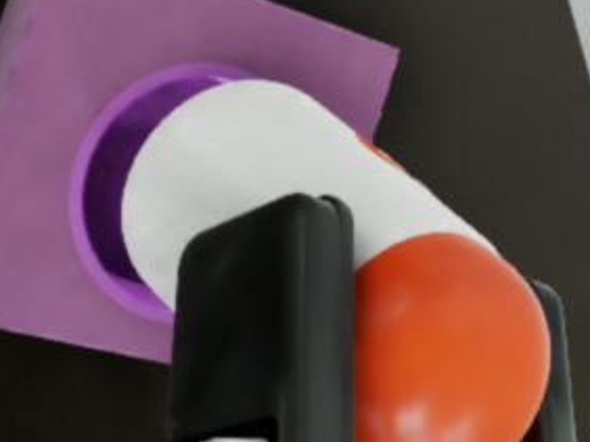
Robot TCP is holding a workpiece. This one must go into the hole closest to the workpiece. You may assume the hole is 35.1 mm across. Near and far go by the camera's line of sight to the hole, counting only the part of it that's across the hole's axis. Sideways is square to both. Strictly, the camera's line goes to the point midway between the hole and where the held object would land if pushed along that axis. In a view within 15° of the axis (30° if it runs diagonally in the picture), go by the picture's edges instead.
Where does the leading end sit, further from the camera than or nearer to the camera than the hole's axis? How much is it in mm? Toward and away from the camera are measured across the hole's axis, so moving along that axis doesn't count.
0.5 mm further
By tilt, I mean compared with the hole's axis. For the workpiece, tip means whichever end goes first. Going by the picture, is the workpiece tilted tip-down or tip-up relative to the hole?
tip-up
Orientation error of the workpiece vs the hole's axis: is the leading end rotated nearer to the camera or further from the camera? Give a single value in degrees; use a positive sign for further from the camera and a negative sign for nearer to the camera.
-13
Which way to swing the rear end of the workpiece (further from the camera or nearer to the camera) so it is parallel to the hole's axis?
nearer
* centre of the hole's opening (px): (200, 193)
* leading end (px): (231, 190)
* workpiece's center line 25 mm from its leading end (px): (318, 268)
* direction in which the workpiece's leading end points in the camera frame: [-0.51, -0.28, 0.81]
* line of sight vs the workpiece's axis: 36 degrees
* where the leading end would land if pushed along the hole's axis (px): (211, 180)
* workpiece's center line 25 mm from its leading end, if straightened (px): (300, 223)
